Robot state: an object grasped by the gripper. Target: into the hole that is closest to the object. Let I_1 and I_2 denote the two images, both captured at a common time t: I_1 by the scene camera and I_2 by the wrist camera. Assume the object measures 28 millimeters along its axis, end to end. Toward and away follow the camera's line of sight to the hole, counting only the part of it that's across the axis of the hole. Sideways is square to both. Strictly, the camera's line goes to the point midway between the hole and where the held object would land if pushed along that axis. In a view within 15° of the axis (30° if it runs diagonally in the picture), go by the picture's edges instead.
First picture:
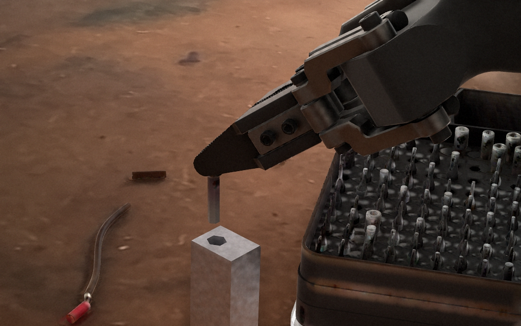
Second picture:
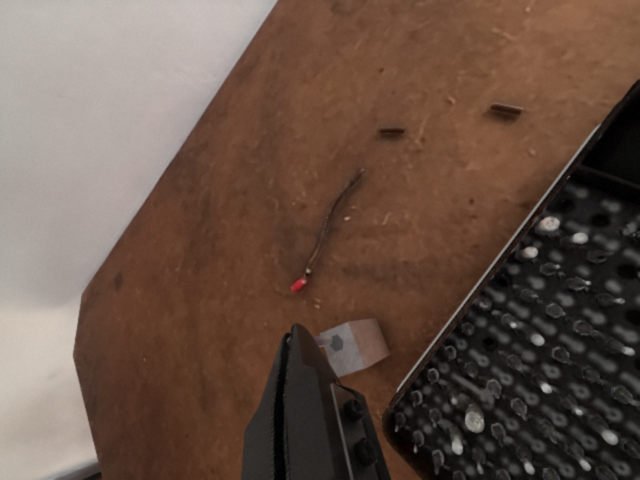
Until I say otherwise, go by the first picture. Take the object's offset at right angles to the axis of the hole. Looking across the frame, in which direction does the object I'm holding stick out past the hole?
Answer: To the left.
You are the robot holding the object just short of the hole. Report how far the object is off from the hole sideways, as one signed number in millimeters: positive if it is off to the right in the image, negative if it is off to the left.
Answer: -1.3 mm
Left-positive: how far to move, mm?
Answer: -1.3 mm
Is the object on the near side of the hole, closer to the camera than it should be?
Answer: No
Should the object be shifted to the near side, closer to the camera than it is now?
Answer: Yes
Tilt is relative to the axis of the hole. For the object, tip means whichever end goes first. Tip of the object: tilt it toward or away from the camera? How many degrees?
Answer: Away, 2°
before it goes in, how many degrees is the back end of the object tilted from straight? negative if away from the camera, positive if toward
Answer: -2°
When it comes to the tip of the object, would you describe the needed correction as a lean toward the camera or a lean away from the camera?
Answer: Away
